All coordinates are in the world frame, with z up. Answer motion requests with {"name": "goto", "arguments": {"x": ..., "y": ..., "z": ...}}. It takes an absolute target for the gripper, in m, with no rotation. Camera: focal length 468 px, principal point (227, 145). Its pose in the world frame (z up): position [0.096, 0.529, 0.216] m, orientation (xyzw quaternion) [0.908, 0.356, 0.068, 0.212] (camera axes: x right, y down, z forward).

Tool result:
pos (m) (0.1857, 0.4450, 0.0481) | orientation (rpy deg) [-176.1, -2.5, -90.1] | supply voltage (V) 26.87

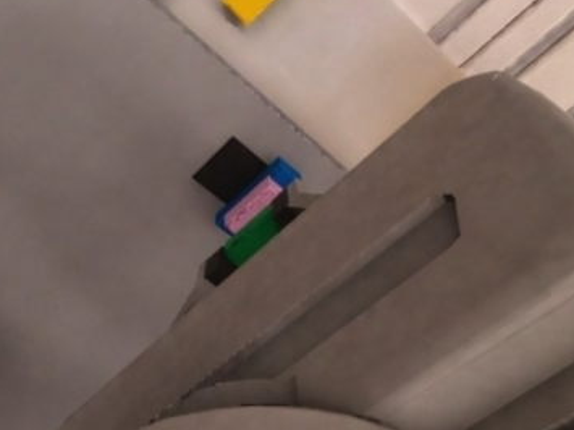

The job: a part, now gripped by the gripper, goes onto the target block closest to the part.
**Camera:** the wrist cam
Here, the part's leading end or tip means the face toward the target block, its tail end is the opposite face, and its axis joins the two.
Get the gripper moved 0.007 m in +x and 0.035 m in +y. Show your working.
Now at (0.1857, 0.4450, 0.0481)
Move by (0.0070, 0.0350, 0.0000)
x: 0.1857 + 0.0070 = 0.1927
y: 0.4450 + 0.0350 = 0.4800
z: 0.0481 + 0.0000 = 0.0481
Answer: {"name": "goto", "arguments": {"x": 0.1927, "y": 0.4800, "z": 0.0481}}
